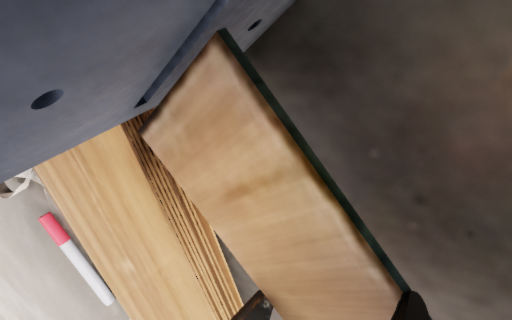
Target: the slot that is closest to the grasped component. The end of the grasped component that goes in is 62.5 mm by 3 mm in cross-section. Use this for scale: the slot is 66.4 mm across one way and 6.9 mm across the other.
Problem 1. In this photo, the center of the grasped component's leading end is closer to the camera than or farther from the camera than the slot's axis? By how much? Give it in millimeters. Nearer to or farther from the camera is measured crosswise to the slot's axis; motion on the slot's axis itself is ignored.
0.3 mm closer
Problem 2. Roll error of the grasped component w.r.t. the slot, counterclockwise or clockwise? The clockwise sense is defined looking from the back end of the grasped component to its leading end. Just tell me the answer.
Counterclockwise
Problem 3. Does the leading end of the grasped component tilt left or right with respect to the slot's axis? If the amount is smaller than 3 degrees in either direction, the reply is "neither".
neither
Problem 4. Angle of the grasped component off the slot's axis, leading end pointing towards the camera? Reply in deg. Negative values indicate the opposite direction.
1
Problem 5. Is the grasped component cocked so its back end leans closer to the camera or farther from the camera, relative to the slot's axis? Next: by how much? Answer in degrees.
1 degree farther
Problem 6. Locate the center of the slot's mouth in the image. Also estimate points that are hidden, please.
(182, 50)
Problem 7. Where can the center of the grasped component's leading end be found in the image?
(170, 91)
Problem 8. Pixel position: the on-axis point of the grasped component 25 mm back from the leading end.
(221, 159)
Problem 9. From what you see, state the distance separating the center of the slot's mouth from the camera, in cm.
10.5 cm
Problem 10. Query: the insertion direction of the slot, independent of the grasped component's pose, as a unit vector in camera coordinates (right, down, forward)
[-0.60, -0.80, -0.11]
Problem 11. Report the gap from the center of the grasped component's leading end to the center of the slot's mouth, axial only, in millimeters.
7.3
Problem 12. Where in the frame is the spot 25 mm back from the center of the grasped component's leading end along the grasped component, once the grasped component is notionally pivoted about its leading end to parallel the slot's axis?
(222, 158)
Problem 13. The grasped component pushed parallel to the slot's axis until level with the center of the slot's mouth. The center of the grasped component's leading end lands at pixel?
(155, 70)
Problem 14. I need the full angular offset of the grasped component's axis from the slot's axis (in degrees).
1
